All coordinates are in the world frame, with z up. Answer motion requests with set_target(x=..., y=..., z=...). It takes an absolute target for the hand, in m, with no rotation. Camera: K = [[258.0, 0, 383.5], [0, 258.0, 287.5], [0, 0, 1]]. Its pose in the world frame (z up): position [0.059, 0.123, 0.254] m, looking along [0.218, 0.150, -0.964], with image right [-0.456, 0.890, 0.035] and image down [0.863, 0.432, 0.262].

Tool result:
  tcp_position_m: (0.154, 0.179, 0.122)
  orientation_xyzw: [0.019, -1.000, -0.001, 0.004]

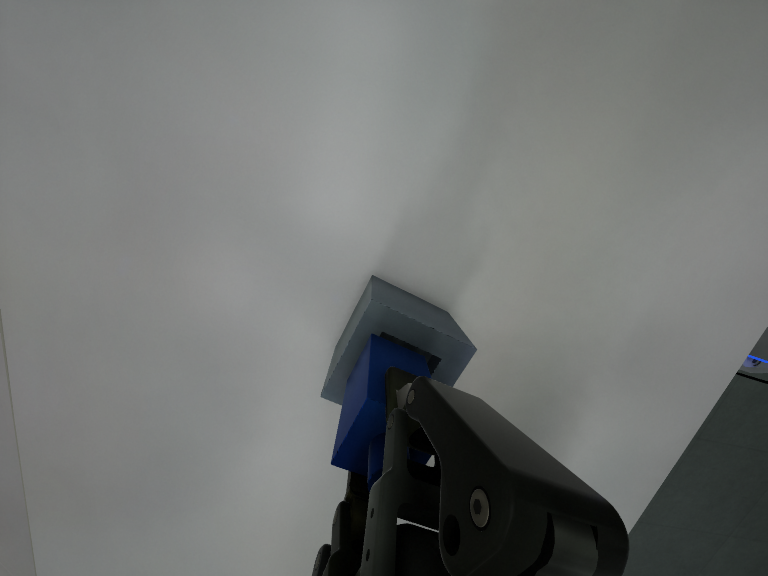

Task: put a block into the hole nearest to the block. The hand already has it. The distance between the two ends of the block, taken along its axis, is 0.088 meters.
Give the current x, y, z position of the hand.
(0.154, 0.179, 0.122)

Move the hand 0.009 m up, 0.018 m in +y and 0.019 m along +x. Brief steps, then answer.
Now at (0.154, 0.179, 0.122)
Move by (0.019, 0.018, 0.009)
x: 0.154 + 0.019 = 0.173
y: 0.179 + 0.018 = 0.197
z: 0.122 + 0.009 = 0.131
Answer: set_target(x=0.173, y=0.197, z=0.131)
